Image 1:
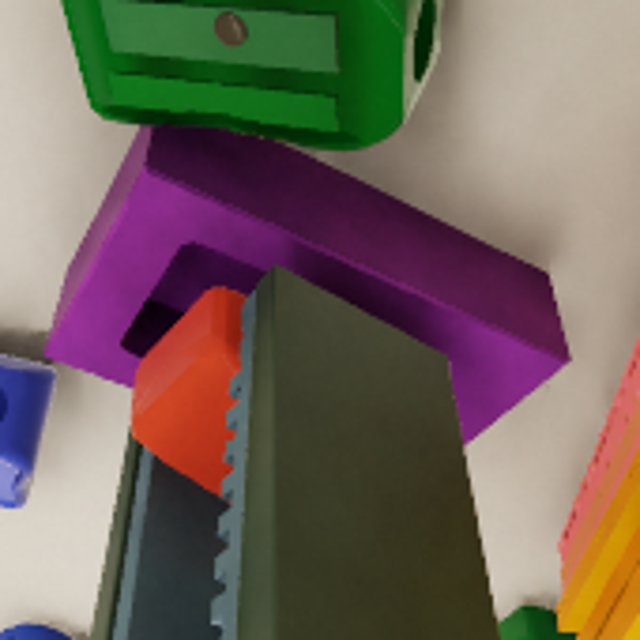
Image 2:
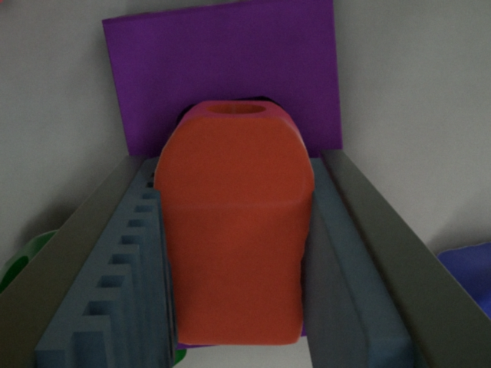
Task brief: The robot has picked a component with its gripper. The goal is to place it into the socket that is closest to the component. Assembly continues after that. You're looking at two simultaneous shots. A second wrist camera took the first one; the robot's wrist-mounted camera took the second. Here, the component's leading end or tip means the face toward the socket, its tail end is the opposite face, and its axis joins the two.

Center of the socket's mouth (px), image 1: [280, 350]
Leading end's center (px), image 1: [293, 385]
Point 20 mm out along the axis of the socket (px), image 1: [276, 481]
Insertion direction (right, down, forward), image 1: [0.07, -0.75, 0.66]
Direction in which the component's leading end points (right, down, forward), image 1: [0.03, -0.76, 0.65]
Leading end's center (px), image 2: [237, 213]
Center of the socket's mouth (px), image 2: [241, 209]
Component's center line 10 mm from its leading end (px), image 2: [235, 238]
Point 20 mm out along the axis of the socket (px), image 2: [240, 268]
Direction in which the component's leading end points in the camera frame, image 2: [0.01, -0.30, 0.95]
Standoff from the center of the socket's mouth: 5.2 mm
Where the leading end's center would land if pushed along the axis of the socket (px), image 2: [237, 200]
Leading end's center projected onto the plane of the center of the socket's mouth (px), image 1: [293, 353]
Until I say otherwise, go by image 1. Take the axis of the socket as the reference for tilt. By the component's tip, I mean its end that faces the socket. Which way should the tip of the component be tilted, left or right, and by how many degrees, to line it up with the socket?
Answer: Right, 2 degrees
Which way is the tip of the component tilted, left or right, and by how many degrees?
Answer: Left, 2 degrees
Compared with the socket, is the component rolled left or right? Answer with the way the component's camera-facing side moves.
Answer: Right
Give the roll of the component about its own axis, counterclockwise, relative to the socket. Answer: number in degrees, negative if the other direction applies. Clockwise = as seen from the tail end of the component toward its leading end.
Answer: -7
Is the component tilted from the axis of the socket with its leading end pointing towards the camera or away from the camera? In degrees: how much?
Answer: 1° towards
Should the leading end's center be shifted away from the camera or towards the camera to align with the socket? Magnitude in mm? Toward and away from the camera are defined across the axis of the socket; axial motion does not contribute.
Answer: 0.5 mm towards
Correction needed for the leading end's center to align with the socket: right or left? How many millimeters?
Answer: 1.7 mm left
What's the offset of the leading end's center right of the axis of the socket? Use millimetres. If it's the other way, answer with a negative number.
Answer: 1.7
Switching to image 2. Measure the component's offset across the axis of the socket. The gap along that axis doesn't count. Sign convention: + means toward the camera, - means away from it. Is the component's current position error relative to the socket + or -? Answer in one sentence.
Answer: The error is +.
